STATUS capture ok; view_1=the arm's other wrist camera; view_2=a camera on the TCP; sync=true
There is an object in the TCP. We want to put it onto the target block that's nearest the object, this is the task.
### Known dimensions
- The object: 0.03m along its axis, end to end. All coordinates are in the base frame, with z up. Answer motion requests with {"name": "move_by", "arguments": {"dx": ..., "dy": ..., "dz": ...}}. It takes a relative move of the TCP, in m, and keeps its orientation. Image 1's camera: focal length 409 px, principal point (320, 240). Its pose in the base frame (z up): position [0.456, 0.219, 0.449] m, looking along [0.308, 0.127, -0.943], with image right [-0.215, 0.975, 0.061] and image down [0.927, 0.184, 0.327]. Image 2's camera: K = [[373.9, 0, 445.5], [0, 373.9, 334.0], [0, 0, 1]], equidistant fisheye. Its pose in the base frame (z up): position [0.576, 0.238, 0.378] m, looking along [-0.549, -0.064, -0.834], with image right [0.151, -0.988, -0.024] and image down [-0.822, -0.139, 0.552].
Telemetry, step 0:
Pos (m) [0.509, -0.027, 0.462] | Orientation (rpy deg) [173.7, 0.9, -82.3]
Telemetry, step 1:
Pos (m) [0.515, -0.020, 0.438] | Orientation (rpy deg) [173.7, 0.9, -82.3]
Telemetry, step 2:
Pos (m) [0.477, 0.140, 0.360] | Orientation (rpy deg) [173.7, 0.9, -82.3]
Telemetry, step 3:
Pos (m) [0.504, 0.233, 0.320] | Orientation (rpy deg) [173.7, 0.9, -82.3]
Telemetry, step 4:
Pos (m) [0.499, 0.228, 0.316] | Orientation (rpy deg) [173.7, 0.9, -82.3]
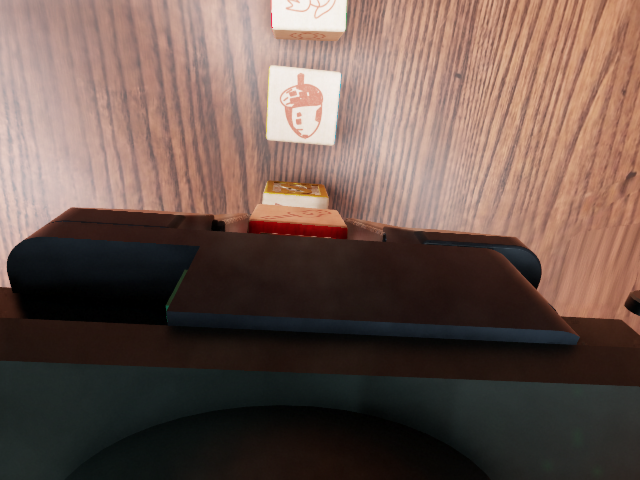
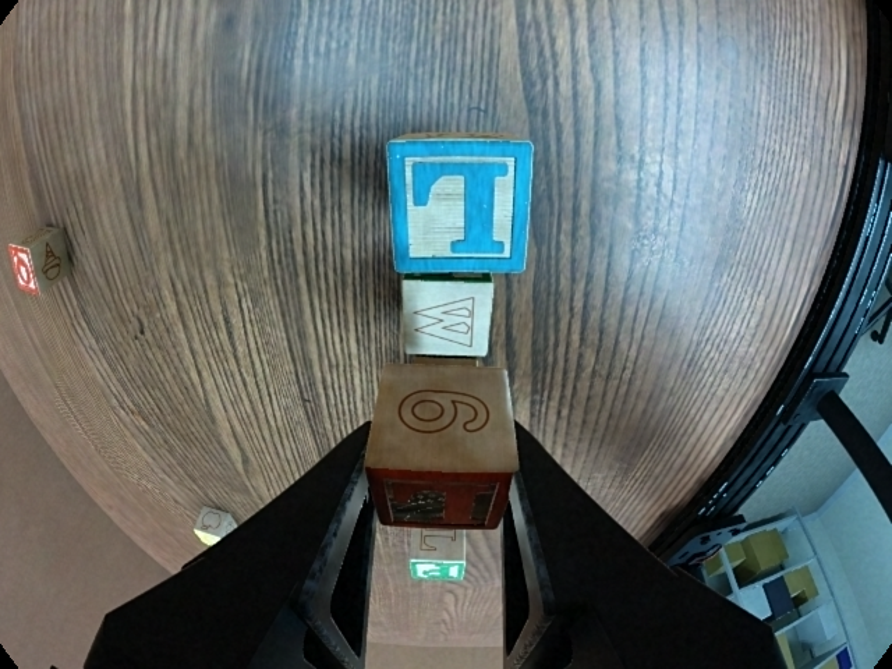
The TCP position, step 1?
[0.515, -0.020, 0.438]
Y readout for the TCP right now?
0.228 m
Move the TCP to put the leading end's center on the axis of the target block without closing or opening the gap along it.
{"name": "move_by", "arguments": {"dx": 0.004, "dy": 0.001, "dz": 0.000}}
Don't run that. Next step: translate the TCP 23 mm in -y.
{"name": "move_by", "arguments": {"dx": 0.000, "dy": -0.023, "dz": 0.000}}
